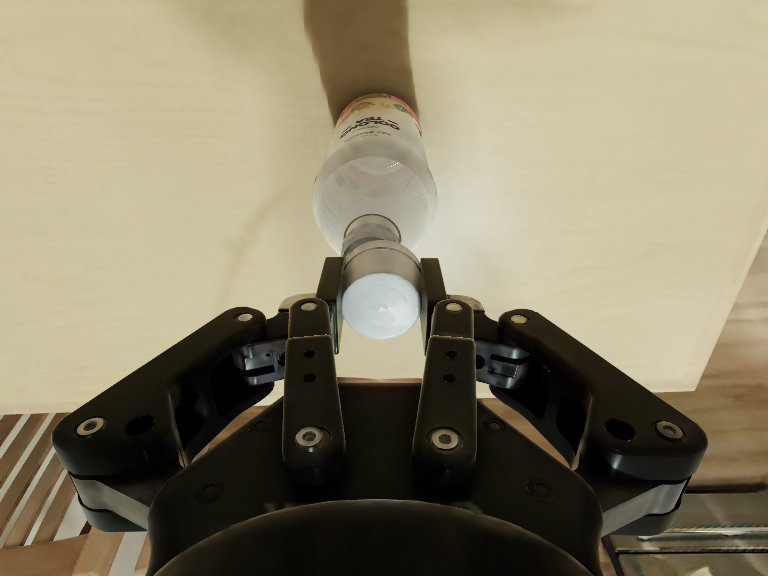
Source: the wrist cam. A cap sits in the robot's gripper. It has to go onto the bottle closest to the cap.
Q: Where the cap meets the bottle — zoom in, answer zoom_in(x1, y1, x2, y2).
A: zoom_in(330, 190, 460, 320)
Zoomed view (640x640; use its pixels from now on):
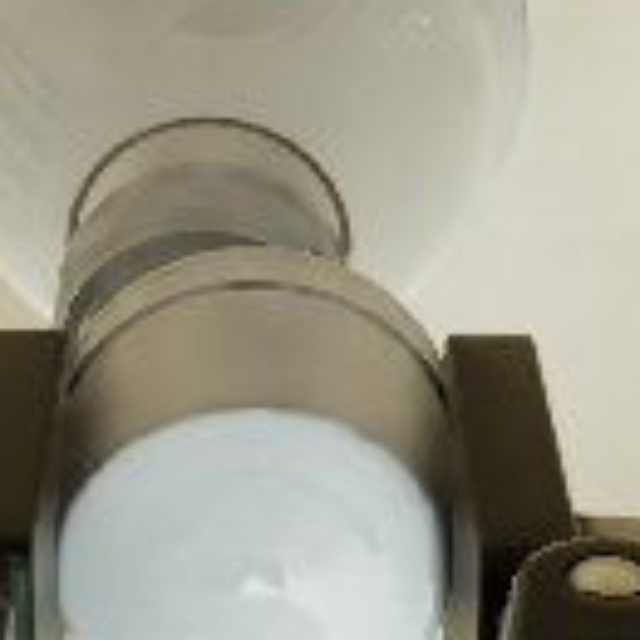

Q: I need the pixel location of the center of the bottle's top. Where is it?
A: (203, 360)

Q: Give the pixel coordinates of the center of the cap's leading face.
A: (255, 427)

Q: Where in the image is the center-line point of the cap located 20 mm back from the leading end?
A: (253, 558)

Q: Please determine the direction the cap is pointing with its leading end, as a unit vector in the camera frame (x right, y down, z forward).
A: [0.01, -0.51, 0.86]

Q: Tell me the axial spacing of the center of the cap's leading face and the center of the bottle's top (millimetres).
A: 12 mm

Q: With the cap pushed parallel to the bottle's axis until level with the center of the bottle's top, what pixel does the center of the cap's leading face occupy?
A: (257, 354)

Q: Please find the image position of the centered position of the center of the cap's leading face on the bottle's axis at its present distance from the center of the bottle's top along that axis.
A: (198, 432)

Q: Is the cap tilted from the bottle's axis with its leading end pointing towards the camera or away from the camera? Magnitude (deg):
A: Away, 3°

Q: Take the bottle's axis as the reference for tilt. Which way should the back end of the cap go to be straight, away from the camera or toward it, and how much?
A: Away from the camera, 3 degrees.

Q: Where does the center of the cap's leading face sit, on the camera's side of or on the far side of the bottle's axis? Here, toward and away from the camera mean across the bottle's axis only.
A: Camera's side

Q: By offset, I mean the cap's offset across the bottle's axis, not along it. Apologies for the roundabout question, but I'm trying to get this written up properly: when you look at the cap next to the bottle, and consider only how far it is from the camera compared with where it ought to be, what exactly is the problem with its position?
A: It's too close to the camera
